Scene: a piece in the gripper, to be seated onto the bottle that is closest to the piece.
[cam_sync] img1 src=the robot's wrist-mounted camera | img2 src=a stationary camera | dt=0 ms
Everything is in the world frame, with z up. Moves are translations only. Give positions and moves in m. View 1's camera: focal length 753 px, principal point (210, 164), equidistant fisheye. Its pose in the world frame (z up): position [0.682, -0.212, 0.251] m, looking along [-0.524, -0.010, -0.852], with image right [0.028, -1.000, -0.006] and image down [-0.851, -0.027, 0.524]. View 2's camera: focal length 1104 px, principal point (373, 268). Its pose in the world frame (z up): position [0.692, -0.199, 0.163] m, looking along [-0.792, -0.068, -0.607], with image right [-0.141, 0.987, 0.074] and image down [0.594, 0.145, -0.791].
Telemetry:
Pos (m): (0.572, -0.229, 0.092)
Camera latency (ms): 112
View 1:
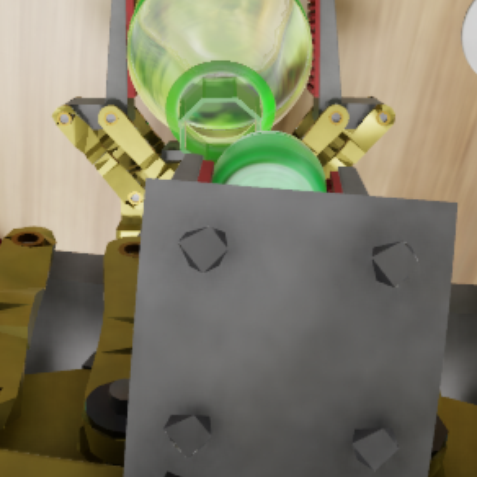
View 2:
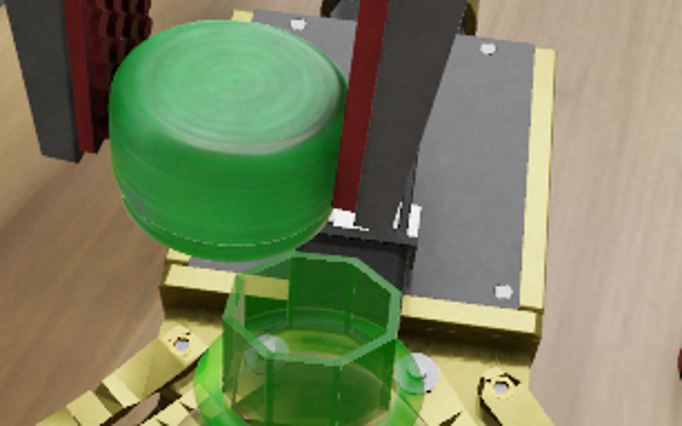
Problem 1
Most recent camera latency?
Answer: 112 ms

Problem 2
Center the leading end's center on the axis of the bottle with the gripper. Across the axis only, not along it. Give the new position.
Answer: (0.578, -0.216, 0.092)
